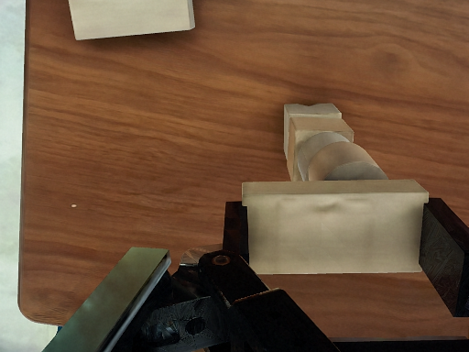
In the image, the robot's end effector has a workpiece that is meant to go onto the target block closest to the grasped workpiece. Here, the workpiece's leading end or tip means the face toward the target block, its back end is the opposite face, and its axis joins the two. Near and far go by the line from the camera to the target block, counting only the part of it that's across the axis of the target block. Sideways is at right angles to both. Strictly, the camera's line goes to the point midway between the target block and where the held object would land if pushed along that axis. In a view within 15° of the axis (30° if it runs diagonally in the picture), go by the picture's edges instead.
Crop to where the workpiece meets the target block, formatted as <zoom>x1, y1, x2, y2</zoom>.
<zoom>199, 40, 469, 310</zoom>
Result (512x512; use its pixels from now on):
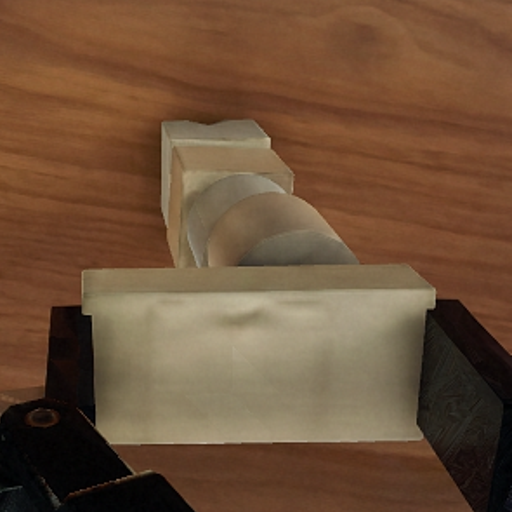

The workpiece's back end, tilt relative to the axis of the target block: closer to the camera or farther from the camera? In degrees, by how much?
3° closer

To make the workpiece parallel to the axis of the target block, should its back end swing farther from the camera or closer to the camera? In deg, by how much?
3° farther
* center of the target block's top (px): (296, 298)
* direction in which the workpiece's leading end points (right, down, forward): [0.02, -0.27, 0.96]
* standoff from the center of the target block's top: 14.1 mm
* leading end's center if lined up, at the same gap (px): (312, 326)
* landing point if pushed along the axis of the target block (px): (230, 309)
